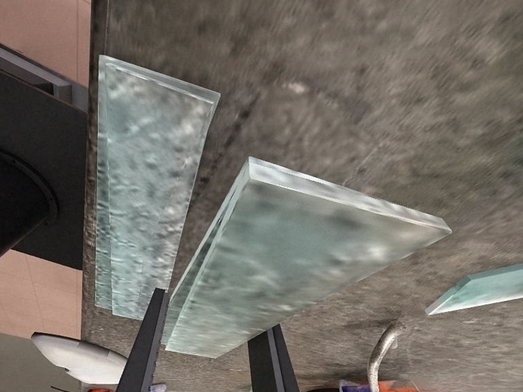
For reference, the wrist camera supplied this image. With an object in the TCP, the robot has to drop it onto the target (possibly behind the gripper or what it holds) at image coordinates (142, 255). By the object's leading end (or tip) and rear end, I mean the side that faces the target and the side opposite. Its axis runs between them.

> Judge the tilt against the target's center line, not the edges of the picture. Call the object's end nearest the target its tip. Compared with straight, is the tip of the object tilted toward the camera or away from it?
The tip is tilted 11° toward the camera.

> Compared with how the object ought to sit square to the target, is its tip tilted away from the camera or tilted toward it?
Toward it

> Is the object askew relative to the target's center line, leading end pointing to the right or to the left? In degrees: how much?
left, 1 degree

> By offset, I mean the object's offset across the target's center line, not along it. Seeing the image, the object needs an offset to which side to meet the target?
The left

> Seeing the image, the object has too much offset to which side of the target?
The right
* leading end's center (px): (206, 310)
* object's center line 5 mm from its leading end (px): (205, 320)
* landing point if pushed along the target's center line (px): (210, 269)
